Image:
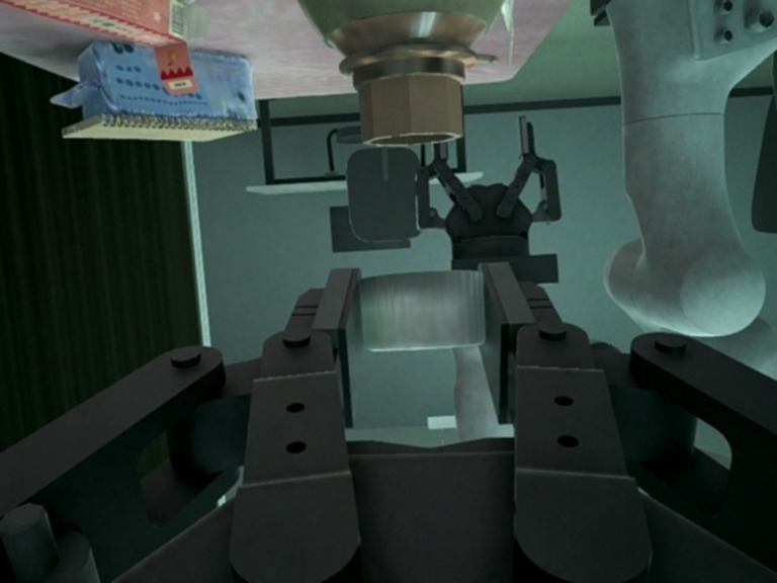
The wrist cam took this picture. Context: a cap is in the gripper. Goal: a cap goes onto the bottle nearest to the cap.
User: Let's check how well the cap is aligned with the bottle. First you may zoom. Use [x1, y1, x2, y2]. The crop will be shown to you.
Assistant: [240, 60, 620, 440]
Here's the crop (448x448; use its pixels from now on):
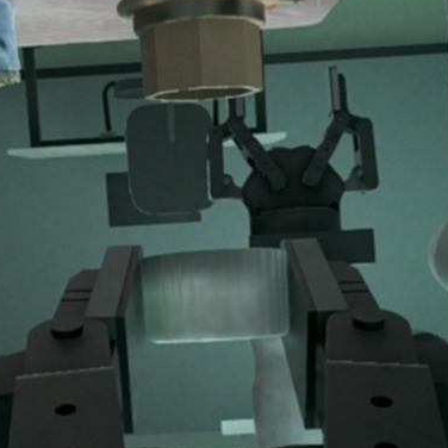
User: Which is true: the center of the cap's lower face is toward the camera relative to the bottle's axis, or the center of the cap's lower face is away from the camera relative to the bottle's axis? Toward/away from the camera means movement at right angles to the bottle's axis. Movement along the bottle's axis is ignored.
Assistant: toward
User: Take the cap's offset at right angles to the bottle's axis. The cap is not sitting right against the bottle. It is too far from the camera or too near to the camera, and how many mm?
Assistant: Too near to the camera, by 5.0 mm.
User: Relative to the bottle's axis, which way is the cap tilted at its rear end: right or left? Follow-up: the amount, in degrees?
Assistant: 0 degrees
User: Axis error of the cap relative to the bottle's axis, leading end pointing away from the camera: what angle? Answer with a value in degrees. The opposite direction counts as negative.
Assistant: 10
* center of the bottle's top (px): [203, 94]
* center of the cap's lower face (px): [213, 255]
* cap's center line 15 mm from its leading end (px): [217, 331]
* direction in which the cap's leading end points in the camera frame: [-0.05, -1.00, 0.06]
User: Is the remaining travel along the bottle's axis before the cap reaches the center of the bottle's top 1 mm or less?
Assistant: no
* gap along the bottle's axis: 31.7 mm
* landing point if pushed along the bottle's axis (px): [204, 91]
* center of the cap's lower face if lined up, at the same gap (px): [212, 253]
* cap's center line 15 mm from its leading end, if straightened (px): [217, 330]
